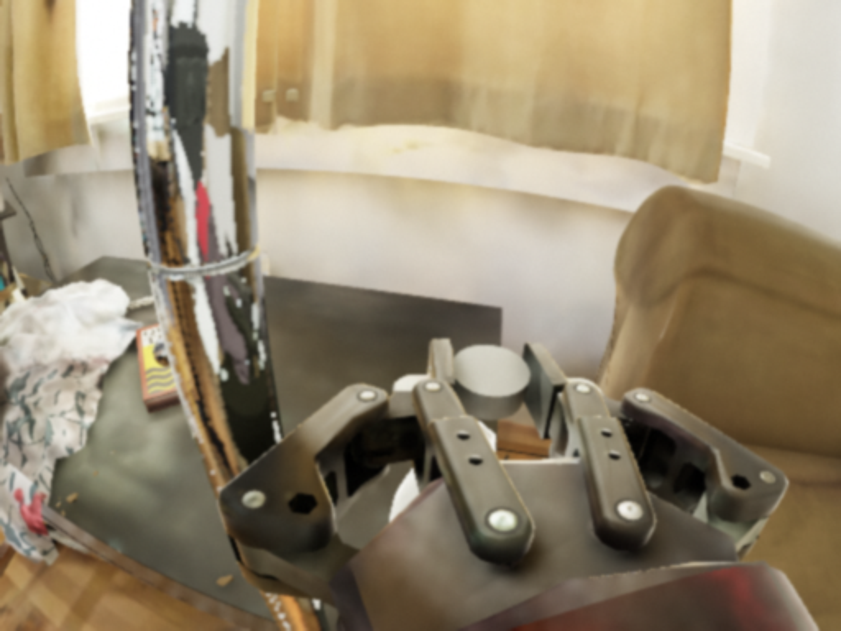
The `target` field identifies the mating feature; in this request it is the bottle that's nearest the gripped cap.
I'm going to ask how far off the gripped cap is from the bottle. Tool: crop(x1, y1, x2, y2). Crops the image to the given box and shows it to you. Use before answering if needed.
crop(400, 310, 570, 480)
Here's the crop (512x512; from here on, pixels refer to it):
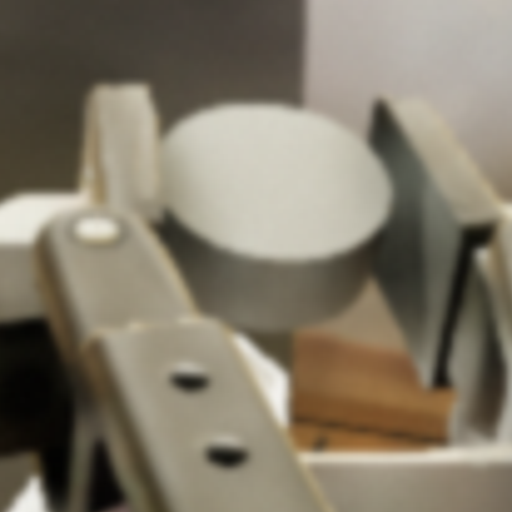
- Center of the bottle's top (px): [200, 387]
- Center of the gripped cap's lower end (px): [259, 247]
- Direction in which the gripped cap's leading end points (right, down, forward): [-0.04, 0.84, 0.55]
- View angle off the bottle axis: 46°
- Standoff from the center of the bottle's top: 20 mm
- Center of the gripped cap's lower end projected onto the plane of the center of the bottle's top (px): [236, 361]
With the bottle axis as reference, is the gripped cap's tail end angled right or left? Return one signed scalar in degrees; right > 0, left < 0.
0
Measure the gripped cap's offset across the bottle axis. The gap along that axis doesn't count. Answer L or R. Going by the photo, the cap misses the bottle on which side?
R
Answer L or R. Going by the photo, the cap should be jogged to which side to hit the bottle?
L
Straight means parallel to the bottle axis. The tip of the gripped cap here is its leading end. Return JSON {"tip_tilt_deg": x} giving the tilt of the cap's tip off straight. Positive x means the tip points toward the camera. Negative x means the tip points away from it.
{"tip_tilt_deg": -4}
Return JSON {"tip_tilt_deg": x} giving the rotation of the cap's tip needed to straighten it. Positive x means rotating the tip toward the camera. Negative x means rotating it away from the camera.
{"tip_tilt_deg": 4}
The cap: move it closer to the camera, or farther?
Closer
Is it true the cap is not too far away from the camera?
No
